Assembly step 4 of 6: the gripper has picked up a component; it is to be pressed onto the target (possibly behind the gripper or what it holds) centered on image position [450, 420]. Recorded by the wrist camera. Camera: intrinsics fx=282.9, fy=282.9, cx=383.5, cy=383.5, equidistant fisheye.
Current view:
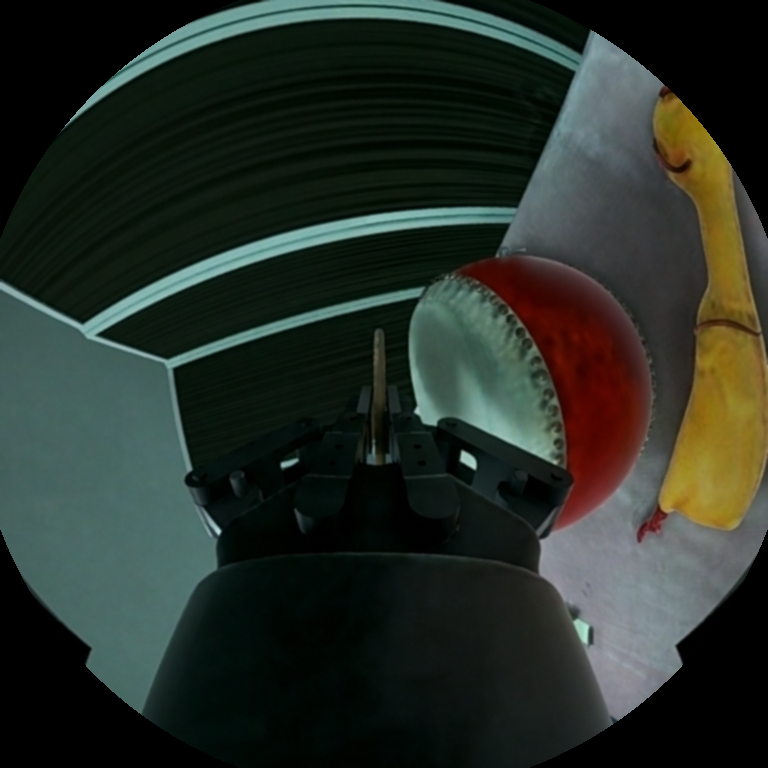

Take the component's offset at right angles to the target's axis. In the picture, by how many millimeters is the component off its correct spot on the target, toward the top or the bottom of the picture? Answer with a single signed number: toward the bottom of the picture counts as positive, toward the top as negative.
-2.3 mm
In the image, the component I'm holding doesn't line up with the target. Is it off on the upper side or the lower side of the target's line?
upper
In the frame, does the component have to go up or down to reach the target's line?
It has to go down in the frame.
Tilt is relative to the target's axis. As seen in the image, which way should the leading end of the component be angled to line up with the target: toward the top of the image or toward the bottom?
top
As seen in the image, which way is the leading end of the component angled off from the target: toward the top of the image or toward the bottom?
bottom
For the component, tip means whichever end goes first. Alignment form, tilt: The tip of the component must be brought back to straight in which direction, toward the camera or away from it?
The tip must be brought back 4° away from the camera.
